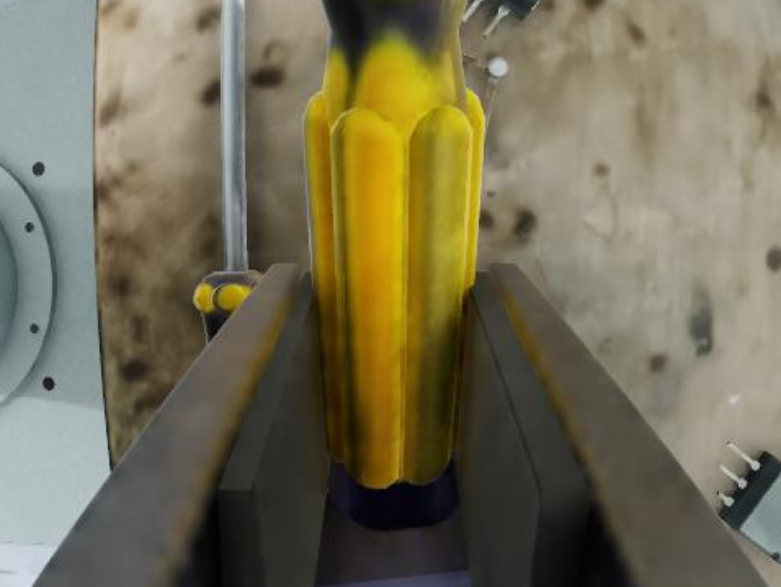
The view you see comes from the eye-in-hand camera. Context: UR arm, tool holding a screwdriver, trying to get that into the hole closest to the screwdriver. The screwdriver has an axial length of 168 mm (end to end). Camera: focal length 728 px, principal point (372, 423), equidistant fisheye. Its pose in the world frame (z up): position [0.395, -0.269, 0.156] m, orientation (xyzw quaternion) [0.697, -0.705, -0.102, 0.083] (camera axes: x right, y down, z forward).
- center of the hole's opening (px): (397, 481)
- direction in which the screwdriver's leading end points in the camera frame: [0.01, 0.76, 0.65]
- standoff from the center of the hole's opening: 4 mm
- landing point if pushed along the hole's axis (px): (392, 474)

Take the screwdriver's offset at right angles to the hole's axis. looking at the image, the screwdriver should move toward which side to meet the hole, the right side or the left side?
the right side

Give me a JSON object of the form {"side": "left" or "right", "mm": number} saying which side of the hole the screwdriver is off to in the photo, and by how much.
{"side": "left", "mm": 1}

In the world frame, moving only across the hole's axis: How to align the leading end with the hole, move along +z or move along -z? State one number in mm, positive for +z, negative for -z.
2

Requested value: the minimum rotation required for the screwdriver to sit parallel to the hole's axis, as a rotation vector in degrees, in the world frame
[0, 5, 1]

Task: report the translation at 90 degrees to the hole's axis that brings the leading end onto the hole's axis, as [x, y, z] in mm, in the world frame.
[-0.6, -0.7, 1.6]

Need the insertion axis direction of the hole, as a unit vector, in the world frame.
[-0.93, 0.00, -0.36]

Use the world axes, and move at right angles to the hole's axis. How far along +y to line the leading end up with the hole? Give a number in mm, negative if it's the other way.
-1

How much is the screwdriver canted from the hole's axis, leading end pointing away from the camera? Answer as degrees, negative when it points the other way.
5

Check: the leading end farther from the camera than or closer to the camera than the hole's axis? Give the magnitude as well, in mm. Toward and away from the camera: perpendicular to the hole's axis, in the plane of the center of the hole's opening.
2 mm farther

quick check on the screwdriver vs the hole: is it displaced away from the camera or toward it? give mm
away from the camera, 2 mm

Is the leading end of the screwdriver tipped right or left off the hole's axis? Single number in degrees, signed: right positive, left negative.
-1
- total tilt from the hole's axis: 5°
